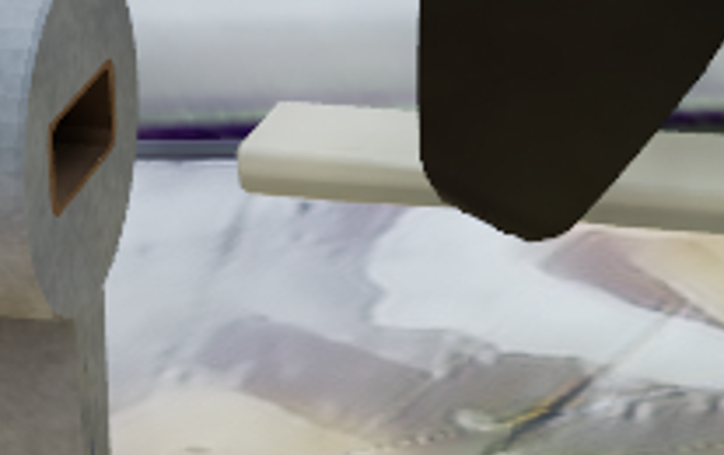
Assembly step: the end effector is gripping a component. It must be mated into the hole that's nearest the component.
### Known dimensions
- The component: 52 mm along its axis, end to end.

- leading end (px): x=254, y=146
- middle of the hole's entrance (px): x=82, y=136
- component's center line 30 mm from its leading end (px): x=621, y=175
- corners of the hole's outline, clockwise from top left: x=108, y=62, x=113, y=142, x=56, y=211, x=51, y=129
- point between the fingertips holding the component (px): x=507, y=187
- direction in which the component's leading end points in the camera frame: [-0.95, -0.09, 0.31]
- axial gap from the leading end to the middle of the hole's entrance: 14 mm
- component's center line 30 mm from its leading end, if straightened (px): x=622, y=172
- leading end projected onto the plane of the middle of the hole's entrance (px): x=89, y=134

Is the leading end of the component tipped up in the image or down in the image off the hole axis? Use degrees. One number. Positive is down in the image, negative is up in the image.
0
